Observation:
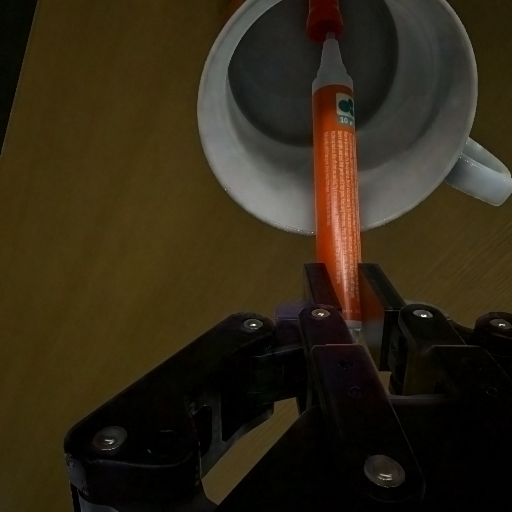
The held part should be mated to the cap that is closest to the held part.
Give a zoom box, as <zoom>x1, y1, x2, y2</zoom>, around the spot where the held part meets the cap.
<zoom>280, 0, 380, 100</zoom>
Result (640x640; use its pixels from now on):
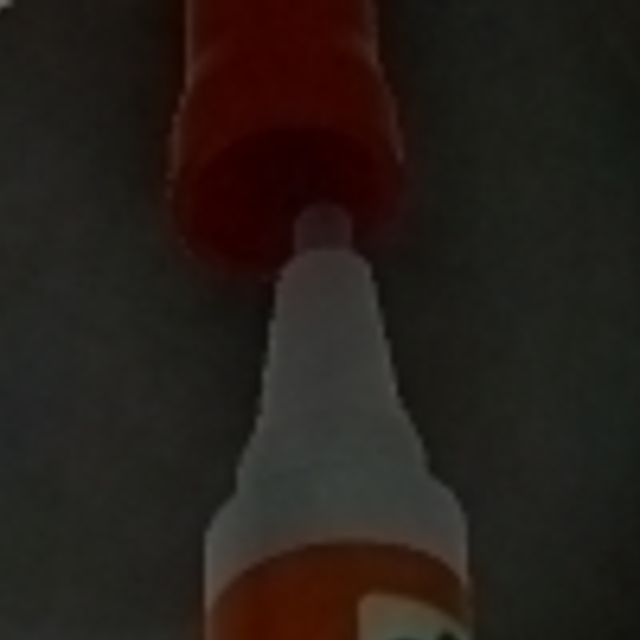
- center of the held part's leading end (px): (321, 213)
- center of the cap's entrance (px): (285, 198)
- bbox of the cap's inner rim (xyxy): [188, 126, 384, 265]
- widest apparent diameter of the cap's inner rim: 197 px
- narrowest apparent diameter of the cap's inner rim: 136 px
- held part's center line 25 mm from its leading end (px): (334, 544)
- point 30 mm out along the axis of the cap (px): (300, 600)
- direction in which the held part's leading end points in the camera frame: [0.01, -0.97, 0.25]
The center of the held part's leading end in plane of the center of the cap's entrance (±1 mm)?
yes
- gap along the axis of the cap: 0 mm
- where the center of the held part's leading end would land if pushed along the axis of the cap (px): (321, 212)
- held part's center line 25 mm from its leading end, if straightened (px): (334, 544)
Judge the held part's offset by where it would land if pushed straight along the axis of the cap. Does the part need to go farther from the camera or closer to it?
Closer to the camera, by 2 mm.
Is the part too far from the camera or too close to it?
Too far from the camera, by 2 mm.
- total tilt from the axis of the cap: 0°
